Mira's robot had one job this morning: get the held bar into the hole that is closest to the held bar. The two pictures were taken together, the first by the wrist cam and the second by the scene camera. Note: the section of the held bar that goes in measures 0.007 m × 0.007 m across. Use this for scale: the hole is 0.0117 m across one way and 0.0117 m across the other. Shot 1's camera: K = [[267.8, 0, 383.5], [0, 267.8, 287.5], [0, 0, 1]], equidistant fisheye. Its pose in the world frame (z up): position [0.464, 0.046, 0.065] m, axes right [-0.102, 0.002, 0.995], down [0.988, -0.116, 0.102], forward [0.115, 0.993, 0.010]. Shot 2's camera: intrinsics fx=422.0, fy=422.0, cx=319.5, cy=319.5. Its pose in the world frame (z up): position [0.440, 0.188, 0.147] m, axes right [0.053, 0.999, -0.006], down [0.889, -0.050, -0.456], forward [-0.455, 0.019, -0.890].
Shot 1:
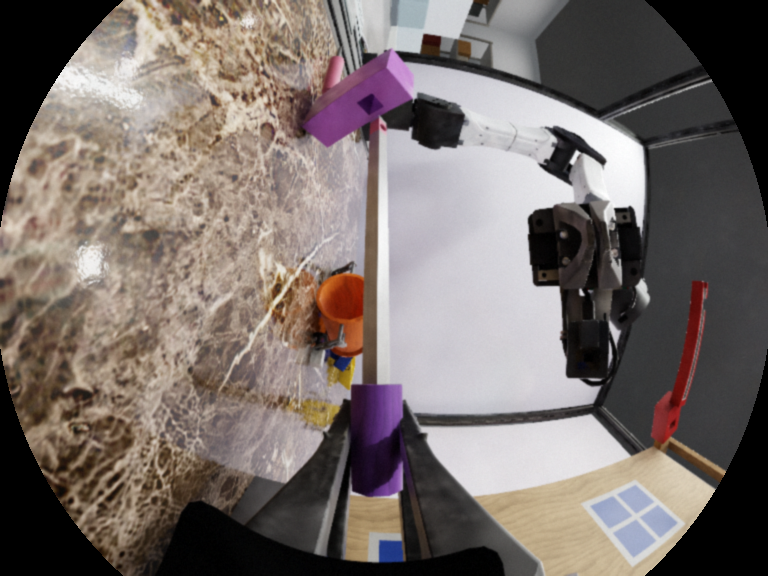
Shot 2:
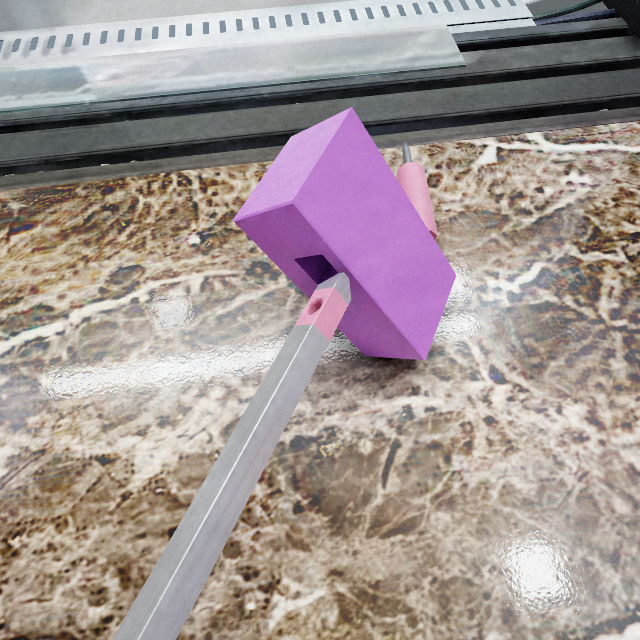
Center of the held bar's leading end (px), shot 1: (378, 117)
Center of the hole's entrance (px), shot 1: (370, 104)
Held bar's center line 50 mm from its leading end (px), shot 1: (377, 171)
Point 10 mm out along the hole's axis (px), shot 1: (368, 112)
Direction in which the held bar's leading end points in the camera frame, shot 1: [0.00, -0.93, 0.36]
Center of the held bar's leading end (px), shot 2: (343, 275)
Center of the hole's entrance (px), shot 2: (319, 270)
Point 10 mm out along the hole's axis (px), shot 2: (304, 298)
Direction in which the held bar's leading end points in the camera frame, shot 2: [0.42, -0.76, 0.50]
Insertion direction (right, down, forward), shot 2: [0.41, -0.81, 0.41]
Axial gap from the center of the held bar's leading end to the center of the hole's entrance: 2.2 mm
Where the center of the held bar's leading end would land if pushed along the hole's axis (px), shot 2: (346, 269)
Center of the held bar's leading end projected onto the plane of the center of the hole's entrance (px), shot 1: (378, 115)

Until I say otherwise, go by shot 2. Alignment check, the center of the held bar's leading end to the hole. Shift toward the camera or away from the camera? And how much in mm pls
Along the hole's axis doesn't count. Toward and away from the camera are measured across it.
Away, 7.1 mm

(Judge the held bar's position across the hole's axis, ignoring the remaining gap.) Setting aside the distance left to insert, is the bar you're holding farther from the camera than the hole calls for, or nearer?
Nearer

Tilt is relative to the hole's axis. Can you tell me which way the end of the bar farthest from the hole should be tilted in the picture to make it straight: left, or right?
Right

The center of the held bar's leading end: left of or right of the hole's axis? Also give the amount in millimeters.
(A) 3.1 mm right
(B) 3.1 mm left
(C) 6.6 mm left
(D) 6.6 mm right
D

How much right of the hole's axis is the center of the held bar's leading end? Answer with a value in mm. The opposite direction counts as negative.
6.6

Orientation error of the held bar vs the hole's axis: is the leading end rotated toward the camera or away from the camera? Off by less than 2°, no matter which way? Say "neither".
Away

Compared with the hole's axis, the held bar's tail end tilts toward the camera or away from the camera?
Toward

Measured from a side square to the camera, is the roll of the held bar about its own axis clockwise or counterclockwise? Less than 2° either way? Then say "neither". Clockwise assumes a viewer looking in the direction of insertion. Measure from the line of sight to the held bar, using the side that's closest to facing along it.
Clockwise

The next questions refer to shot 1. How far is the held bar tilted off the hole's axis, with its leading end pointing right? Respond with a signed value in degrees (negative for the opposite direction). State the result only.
-5.4

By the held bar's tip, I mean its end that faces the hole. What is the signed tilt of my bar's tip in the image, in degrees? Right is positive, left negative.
-5.4°
